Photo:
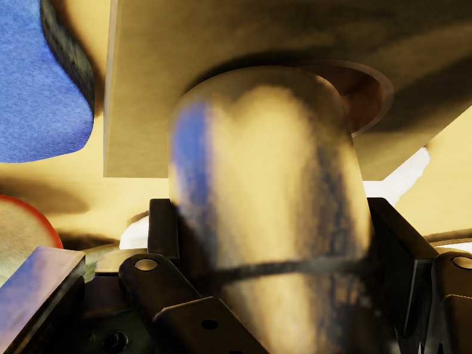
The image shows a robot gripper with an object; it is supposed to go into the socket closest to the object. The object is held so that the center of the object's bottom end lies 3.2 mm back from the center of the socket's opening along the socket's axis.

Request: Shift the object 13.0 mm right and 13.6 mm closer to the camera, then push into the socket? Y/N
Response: No. That move goes the wrong way. Move the object 13.0 mm right and 13.6 mm farther from the camera. Then slide it straight in.

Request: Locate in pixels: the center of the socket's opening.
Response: [295, 114]

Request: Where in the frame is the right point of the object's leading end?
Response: [333, 95]

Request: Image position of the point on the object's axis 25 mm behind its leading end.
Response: [262, 183]

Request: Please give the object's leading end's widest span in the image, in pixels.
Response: 161

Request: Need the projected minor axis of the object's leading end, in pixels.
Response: 81

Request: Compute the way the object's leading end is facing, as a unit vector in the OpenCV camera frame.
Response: [-0.06, -0.90, 0.44]

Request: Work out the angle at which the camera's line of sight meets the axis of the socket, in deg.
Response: 62

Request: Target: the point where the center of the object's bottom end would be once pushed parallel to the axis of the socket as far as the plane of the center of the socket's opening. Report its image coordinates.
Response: [251, 99]

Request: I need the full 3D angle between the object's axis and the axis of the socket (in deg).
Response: 1
